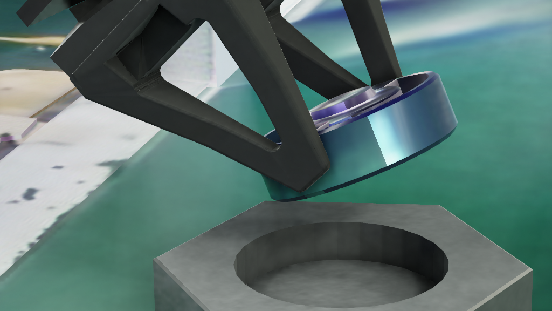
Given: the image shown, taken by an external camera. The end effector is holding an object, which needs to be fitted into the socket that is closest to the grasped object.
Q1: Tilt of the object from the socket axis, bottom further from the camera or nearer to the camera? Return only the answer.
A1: Nearer

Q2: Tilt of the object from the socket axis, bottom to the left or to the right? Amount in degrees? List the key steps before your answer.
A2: Bottom at [365, 163]
20 mm back along its center line: [342, 106]
If it were straight, that would be at [365, 105]
The difference has a component of 23.1 px to the left
At about 3.12 px/mm, that's 23.1 / 3.12 = 7.4 mm
Its back end leans asin(7.4 / 20) = 22° that way, so its bottom points to the right
Answer: 22° right

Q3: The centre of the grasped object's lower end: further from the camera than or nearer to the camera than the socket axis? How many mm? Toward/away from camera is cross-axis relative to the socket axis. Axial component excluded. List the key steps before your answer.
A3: Bottom at [365, 163], socket at [341, 262]
Gap along the axis ≈ 24.5 mm
Pushed straight in, it lands at [365, 233]
Its miss has a component of 29.2 px further from the camera
Scale that way ≈ 1.22 px/mm
Offset = 29.2 / 1.22 = 23.9 mm
Answer: 23.9 mm further
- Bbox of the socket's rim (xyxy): [233, 221, 448, 307]
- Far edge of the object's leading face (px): [371, 146]
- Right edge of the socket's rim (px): [449, 263]
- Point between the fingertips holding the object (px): [359, 149]
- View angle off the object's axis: 82°
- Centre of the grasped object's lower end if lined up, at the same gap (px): [341, 190]
